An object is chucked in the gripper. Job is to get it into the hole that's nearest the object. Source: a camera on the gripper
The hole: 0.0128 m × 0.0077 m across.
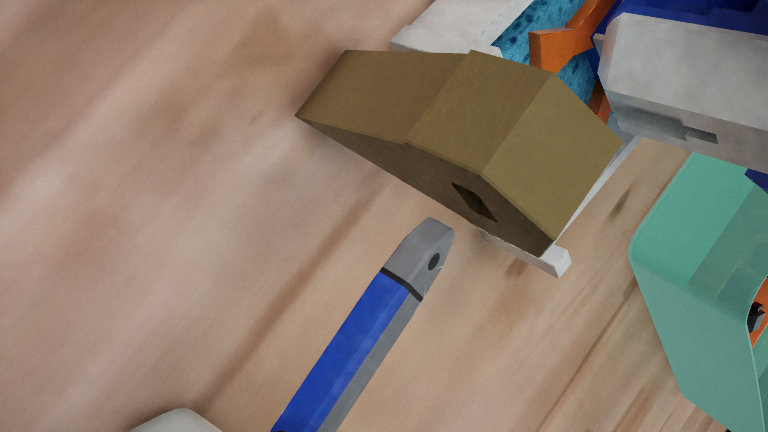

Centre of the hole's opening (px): (474, 202)
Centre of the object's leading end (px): (442, 224)
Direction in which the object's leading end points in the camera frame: [0.56, -0.81, 0.16]
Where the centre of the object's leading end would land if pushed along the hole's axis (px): (462, 197)
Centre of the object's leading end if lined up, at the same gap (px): (454, 230)
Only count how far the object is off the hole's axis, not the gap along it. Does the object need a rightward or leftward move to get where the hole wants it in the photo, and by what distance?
Rightward, 2.7 mm
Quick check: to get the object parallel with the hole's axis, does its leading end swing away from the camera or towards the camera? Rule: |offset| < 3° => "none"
none
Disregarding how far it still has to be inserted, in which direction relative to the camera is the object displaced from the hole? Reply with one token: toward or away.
away
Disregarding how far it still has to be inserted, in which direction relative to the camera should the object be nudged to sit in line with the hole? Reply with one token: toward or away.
toward
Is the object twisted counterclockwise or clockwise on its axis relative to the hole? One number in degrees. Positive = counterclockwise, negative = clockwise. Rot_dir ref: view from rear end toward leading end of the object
-12
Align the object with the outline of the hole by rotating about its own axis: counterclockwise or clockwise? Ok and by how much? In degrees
Counterclockwise, 12°
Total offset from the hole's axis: 3.5 mm
